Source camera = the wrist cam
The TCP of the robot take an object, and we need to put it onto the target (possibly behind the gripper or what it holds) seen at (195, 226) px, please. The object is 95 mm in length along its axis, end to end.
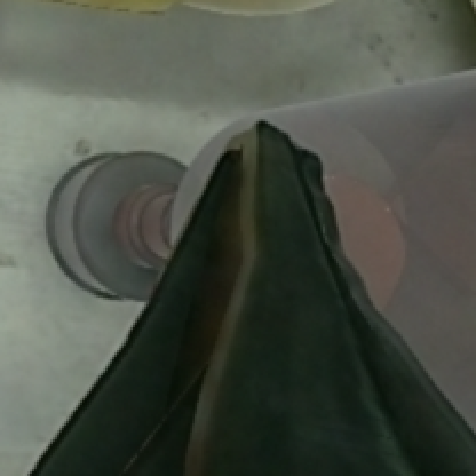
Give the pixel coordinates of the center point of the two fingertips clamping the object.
(465, 197)
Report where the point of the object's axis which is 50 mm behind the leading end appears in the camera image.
(444, 256)
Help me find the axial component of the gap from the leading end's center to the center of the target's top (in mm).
31.2 mm
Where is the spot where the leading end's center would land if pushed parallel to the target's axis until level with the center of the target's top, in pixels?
(238, 235)
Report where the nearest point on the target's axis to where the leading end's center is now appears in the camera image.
(246, 225)
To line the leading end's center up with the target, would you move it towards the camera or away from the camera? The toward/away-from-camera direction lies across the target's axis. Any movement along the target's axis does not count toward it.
towards
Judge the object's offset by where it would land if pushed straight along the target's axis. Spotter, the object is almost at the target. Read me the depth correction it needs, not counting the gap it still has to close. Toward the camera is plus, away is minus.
+10.1 mm
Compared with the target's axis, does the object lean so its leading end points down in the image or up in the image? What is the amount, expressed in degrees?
up, 4.4°
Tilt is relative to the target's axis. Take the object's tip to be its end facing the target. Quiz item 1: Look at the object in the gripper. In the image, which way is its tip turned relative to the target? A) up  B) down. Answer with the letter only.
A
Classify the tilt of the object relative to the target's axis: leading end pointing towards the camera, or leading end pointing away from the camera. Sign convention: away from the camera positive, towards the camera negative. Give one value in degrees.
1.1
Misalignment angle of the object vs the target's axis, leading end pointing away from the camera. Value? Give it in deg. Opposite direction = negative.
1.1
